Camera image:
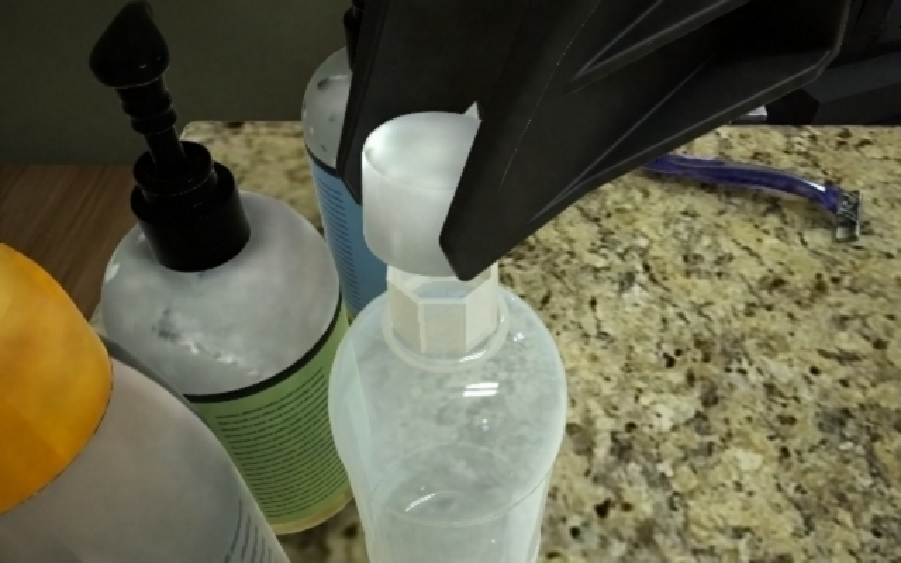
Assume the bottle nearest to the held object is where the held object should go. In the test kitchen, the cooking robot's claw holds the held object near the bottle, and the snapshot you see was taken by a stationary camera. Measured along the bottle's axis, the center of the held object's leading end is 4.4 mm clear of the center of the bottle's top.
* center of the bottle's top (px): (443, 262)
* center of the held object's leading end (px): (436, 231)
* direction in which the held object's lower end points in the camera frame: [-0.05, 0.77, 0.64]
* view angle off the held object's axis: 54 deg
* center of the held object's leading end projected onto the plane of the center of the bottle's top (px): (437, 247)
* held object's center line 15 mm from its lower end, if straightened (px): (434, 172)
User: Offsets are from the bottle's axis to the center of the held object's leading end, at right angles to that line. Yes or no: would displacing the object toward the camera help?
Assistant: Yes
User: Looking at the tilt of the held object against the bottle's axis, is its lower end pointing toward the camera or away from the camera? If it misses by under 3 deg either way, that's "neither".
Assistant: toward
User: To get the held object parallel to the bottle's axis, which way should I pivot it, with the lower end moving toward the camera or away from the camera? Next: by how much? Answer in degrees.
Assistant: away, 8 deg
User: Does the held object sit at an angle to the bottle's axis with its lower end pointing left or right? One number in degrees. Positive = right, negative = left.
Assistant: -4
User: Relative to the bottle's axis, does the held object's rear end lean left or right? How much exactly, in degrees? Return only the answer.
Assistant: right, 4 deg
